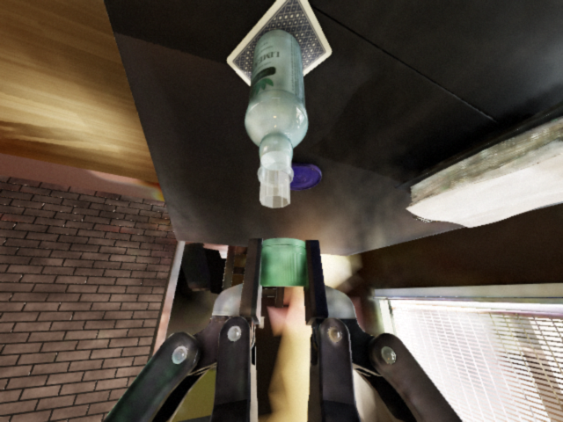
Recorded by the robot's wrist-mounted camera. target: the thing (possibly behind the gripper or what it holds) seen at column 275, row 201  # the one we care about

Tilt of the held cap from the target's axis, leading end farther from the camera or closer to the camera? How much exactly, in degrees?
closer, 0.8°
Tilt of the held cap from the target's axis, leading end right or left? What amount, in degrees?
right, 0.4°
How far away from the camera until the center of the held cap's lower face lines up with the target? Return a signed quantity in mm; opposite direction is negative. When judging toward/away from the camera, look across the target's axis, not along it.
6.8
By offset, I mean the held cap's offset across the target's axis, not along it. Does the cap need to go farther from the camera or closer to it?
Farther from the camera, by 6.8 mm.
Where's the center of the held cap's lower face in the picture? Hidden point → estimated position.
(283,243)
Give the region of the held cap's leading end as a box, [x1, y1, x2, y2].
[261, 237, 305, 247]
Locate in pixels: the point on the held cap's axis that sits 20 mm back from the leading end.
(283,280)
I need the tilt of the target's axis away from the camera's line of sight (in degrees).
63.8°
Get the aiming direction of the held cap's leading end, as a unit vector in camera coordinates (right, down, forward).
[0.01, -0.92, 0.39]
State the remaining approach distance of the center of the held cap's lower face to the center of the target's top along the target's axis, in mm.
29.5 mm
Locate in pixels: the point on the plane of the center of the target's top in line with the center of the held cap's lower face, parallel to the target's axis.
(283,197)
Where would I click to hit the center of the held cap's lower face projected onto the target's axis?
(274,246)
